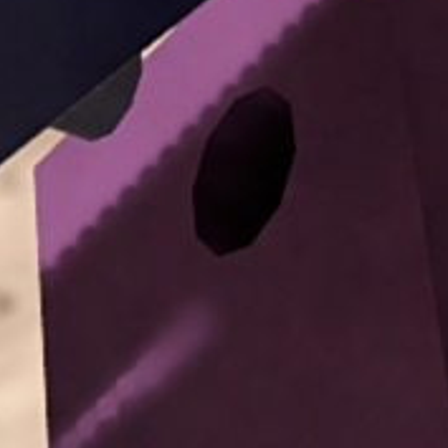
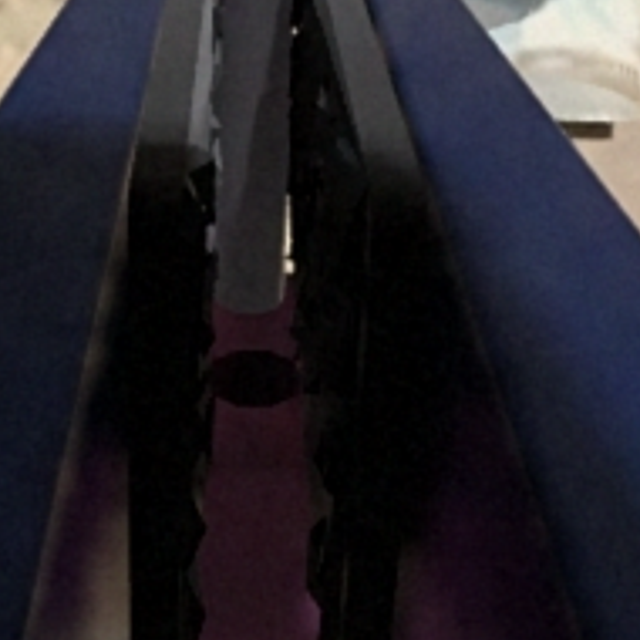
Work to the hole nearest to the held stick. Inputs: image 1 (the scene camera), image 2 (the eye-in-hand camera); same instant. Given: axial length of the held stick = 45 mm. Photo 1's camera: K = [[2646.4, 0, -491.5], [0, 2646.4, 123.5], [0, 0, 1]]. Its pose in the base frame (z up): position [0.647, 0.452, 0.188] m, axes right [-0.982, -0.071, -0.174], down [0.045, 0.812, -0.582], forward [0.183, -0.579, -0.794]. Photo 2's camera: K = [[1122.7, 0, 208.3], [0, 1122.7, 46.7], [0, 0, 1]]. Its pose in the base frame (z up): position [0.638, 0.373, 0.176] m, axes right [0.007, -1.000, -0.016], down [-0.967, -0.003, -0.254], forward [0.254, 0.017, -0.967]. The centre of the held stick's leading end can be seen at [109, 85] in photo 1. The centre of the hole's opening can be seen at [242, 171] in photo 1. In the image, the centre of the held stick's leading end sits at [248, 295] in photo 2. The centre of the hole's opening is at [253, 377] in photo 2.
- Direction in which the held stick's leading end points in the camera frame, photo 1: [0.92, 0.29, 0.27]
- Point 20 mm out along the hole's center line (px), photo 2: [255, 173]
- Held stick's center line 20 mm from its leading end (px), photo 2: [255, 73]
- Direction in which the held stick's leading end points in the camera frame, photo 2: [-0.01, 0.95, 0.31]
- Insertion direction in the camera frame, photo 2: [0.00, 0.96, 0.28]
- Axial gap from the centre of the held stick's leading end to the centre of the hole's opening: 11 mm
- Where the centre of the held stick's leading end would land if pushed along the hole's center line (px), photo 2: [247, 403]
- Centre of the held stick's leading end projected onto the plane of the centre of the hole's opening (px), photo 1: [289, 140]
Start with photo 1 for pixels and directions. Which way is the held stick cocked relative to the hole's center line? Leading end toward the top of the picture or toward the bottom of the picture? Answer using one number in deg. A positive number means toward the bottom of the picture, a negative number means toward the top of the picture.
+2
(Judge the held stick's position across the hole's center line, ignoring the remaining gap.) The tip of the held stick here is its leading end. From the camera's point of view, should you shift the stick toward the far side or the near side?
The far side
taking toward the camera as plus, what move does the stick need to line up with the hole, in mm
-3 mm
